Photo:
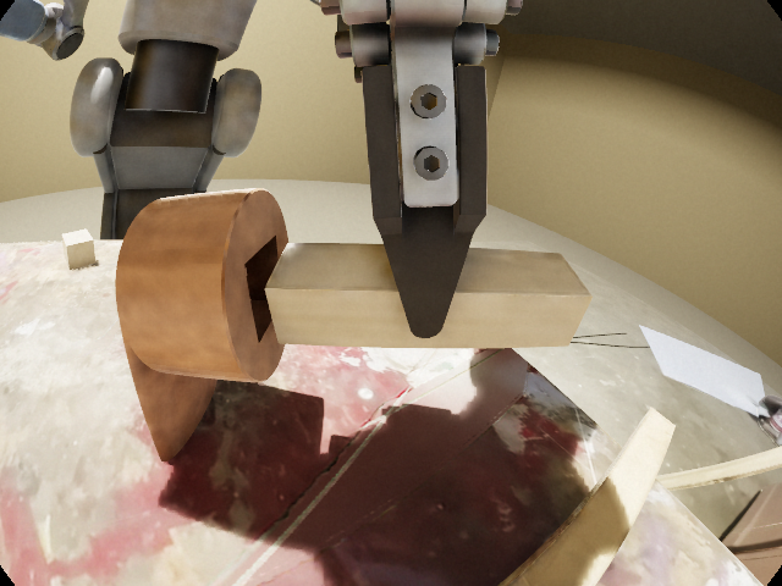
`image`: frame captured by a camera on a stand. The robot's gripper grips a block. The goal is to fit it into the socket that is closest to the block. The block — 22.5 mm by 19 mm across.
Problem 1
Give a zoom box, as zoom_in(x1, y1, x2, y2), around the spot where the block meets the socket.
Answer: zoom_in(150, 80, 600, 530)
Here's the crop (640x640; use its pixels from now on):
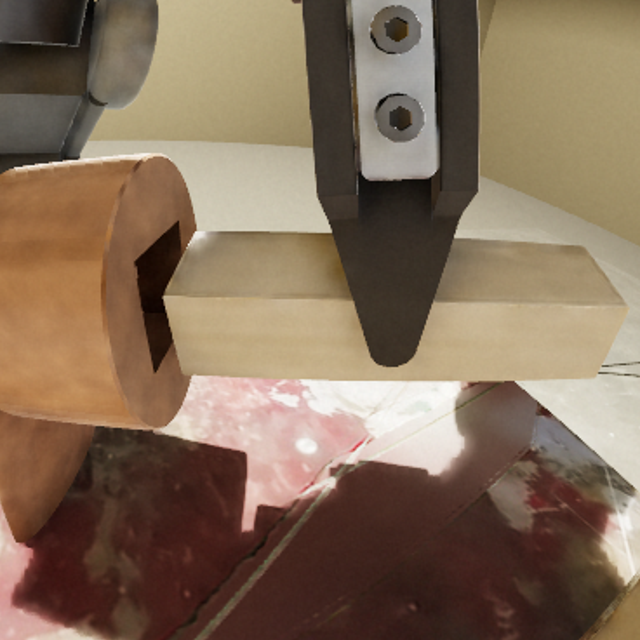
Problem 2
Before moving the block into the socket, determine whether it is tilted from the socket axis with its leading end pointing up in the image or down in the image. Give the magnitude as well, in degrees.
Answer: 1 degree up
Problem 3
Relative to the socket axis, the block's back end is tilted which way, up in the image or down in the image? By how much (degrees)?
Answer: 1 degree down
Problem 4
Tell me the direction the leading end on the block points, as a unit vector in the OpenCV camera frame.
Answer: [-1.00, -0.02, -0.03]
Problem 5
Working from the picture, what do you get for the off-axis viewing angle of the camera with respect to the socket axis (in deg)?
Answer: 70
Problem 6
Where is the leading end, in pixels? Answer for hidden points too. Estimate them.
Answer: (187, 300)
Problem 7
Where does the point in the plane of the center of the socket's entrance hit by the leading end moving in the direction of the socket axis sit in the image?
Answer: (157, 300)
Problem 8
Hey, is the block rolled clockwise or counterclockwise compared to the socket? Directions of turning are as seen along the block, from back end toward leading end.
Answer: Counterclockwise
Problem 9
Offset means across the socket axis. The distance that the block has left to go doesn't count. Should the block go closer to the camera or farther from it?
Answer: Farther
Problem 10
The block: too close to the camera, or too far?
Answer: Too close
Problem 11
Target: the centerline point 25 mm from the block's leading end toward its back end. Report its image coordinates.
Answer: (313, 303)
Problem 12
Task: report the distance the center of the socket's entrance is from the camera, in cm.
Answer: 10.0 cm
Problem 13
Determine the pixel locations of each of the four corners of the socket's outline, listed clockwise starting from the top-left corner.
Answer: (134, 261), (178, 219), (189, 313), (154, 374)
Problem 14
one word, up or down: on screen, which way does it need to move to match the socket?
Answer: up
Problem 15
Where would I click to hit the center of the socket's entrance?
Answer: (165, 291)
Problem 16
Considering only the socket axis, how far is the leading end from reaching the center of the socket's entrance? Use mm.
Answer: 6 mm
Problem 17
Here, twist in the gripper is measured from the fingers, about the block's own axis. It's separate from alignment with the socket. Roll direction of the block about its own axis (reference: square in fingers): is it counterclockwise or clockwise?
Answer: Counterclockwise
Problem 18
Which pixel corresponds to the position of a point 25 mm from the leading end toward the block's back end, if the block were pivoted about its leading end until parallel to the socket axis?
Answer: (313, 301)
